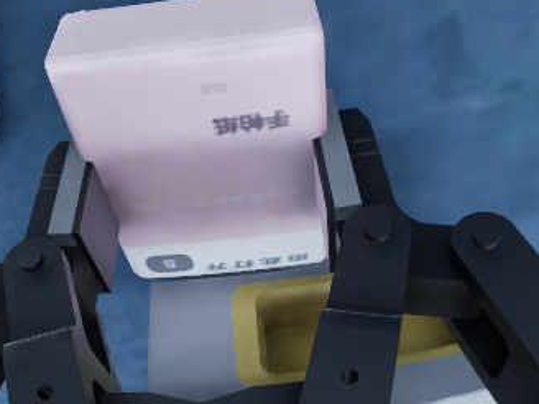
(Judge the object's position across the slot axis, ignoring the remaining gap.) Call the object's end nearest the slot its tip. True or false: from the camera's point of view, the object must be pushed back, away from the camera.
False

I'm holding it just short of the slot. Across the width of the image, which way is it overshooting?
To the left.

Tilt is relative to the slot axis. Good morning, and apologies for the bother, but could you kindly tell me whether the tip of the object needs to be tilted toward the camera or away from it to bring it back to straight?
Away

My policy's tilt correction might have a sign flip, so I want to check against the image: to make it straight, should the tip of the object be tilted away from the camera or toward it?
The tip should be tilted away from the camera.

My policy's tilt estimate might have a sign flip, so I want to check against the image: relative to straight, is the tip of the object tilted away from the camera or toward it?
The tip is tilted toward the camera.
